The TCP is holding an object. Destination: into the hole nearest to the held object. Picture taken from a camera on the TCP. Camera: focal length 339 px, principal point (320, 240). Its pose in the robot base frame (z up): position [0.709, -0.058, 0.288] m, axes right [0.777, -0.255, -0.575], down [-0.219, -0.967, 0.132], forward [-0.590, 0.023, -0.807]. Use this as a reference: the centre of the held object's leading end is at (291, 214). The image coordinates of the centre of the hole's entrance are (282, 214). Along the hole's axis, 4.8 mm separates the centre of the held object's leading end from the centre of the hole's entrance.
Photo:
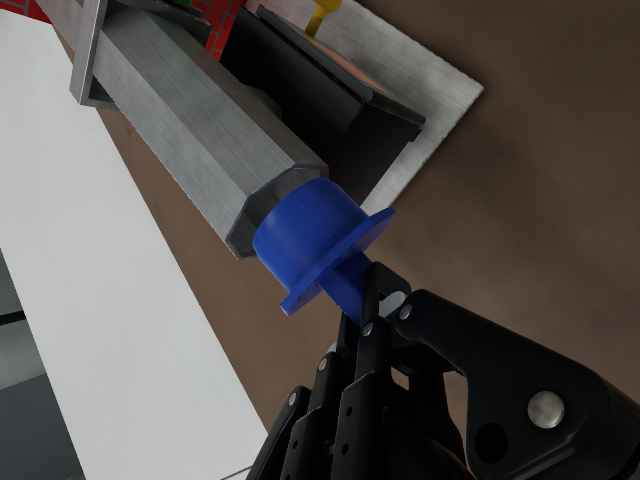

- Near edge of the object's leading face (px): (280, 200)
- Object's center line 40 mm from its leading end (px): (351, 278)
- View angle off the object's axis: 73°
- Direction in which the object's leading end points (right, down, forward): [-0.68, -0.71, 0.19]
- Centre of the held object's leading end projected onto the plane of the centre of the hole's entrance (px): (285, 207)
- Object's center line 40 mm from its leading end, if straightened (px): (349, 277)

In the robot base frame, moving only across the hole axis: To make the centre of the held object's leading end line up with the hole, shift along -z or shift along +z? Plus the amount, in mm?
-z, 1.5 mm

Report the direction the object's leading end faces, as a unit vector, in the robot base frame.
[-0.48, 0.87, 0.14]

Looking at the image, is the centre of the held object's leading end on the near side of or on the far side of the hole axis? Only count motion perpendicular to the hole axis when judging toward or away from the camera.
Near side

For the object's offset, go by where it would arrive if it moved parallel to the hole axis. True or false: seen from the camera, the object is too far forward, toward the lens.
True

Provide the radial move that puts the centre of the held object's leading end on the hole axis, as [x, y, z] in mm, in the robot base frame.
[-4.0, -2.6, -1.5]

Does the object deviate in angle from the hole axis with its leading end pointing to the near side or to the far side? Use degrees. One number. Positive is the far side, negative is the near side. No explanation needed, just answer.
-9

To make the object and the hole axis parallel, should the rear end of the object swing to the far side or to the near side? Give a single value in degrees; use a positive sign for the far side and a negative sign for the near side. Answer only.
-9

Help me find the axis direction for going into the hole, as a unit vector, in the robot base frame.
[-0.55, 0.84, 0.00]
